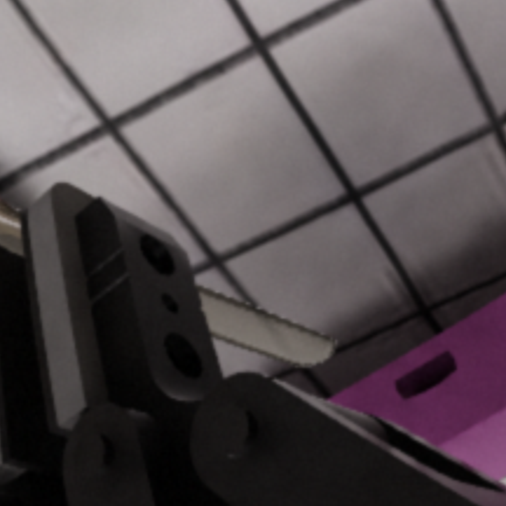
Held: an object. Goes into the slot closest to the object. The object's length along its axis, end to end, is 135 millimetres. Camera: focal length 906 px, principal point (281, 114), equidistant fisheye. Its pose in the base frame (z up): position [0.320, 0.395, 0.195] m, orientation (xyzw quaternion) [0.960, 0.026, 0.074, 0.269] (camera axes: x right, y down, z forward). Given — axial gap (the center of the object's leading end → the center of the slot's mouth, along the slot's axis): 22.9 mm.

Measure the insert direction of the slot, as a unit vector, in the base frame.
[0.63, -0.71, -0.30]

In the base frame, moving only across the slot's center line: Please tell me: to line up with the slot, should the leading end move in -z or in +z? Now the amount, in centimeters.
0.48 cm +z

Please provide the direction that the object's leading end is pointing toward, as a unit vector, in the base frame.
[0.70, -0.65, -0.29]

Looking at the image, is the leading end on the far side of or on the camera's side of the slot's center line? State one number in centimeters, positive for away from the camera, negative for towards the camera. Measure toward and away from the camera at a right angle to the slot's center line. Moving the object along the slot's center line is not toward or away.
1.05

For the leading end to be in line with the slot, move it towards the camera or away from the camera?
Towards

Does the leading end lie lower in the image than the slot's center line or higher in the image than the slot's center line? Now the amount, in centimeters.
0.63 cm lower

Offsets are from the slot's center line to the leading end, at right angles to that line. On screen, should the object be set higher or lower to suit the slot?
higher

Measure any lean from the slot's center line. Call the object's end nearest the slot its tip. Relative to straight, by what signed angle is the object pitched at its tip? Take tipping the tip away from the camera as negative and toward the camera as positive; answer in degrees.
+4°

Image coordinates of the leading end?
(326, 357)

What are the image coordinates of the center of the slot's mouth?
(426, 376)

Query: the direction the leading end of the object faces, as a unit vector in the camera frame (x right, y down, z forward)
[0.60, 0.41, 0.69]

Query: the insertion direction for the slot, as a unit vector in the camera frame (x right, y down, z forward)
[0.52, 0.46, 0.72]

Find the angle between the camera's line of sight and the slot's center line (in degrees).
27

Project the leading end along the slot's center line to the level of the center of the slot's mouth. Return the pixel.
(375, 382)
